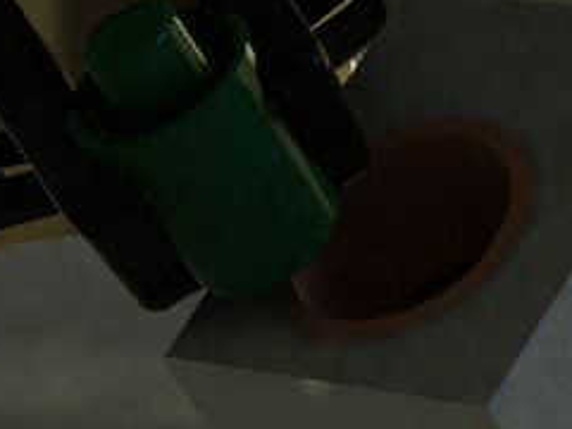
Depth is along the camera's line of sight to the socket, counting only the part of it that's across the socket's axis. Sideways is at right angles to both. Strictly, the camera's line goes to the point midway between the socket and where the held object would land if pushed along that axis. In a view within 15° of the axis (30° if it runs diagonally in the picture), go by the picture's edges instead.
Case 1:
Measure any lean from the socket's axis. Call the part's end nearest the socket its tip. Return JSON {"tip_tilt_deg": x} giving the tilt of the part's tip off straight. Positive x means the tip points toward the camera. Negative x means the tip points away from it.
{"tip_tilt_deg": 4.3}
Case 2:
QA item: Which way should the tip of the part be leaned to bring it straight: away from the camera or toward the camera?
The tip should be leaned 4.3° away from the camera.
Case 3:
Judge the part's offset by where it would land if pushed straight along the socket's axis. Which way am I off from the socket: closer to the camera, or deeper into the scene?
Deeper into the scene.
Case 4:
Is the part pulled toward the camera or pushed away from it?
pushed
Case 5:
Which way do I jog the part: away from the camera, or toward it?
toward
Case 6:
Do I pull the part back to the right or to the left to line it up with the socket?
right
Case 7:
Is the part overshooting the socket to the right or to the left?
left
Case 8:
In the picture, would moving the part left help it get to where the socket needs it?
No
